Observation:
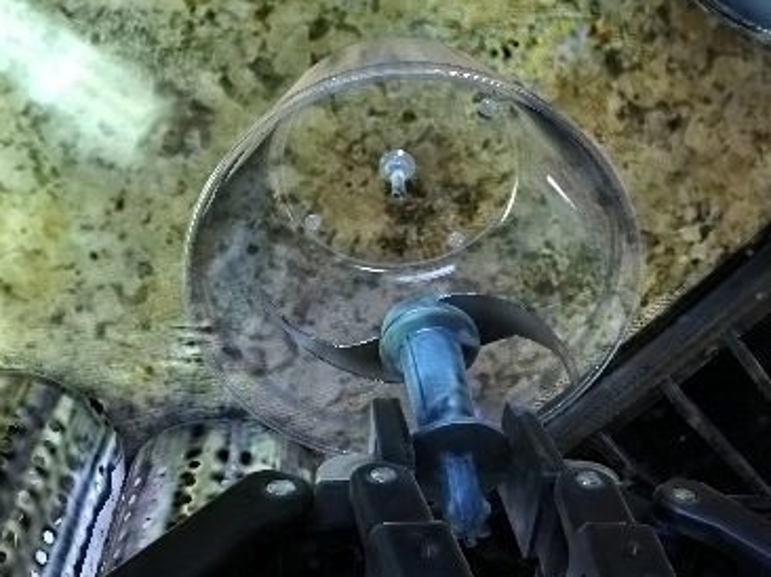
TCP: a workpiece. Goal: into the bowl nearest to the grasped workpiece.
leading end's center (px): x=426, y=328
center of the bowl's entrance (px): x=415, y=299
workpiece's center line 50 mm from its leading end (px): x=446, y=449
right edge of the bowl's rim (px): x=631, y=268
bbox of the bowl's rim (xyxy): [191, 77, 630, 456]
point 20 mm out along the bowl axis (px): x=421, y=340
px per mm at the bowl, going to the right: 3.4
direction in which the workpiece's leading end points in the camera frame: [0.01, -0.60, 0.80]
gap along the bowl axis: 2.2 mm
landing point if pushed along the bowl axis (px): x=425, y=324
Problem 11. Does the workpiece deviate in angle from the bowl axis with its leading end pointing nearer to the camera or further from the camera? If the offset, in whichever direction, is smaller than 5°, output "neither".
neither
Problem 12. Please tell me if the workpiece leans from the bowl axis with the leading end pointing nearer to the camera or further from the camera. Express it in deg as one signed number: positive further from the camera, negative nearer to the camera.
0
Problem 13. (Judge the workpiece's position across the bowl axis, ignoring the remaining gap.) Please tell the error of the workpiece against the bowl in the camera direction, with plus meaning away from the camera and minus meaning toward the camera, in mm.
+9.4 mm
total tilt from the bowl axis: 1°
